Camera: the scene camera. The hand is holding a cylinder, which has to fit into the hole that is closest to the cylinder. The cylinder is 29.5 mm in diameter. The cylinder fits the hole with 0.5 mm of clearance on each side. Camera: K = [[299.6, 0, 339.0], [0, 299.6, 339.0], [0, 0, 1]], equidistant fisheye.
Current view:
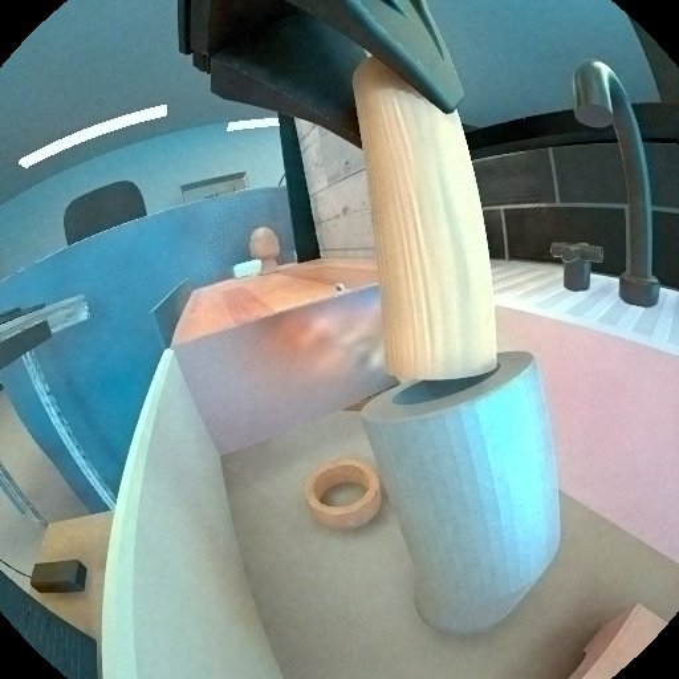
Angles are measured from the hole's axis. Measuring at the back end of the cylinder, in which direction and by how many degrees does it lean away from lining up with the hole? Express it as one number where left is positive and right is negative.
-16°
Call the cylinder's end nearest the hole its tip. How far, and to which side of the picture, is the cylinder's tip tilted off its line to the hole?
16° to the left
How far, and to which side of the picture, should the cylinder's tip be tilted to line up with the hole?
16° to the right
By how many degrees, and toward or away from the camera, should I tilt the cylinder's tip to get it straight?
3 degrees, toward the camera.
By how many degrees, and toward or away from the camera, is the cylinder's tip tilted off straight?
3 degrees, away from the camera.
